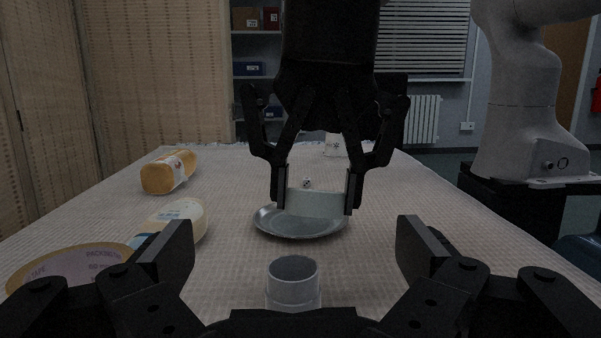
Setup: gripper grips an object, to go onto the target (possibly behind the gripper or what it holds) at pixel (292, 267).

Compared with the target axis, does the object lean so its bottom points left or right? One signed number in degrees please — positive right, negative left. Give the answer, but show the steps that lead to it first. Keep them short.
Bottom at [313, 215]
20 mm back along its center line: [315, 192]
If it were straight, that would be at [313, 193]
The difference has a component of 2.1 px right
At about 1.16 px/mm, that's 2.1 / 1.16 = 1.8 mm
Its top leans asin(1.8 / 20) = 5° that way, so its bottom points left
Answer: -5

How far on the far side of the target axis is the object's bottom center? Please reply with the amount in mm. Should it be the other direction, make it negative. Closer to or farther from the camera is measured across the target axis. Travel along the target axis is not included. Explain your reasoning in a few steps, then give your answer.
Bottom at [313, 215], target at [292, 267]
Gap along the axis ≈ 41.5 mm
Pushed straight on, it lands at [313, 258]
Its miss has a component of 9.1 px away from the camera
Scale that way ≈ 0.6 px/mm
Offset = 9.1 / 0.6 = 15.2 mm
Answer: +15.2

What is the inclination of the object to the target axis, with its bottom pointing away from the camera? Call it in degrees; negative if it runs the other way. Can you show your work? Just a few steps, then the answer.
If it were straight, the object would be seen about 67° from end-on
It's seen about 85° from end-on
Its top leans 85 - 67 = 18° away from the camera, so its bottom points towards the camera
Answer: -18
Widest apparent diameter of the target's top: 52 px
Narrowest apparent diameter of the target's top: 28 px
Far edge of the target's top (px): [293, 254]
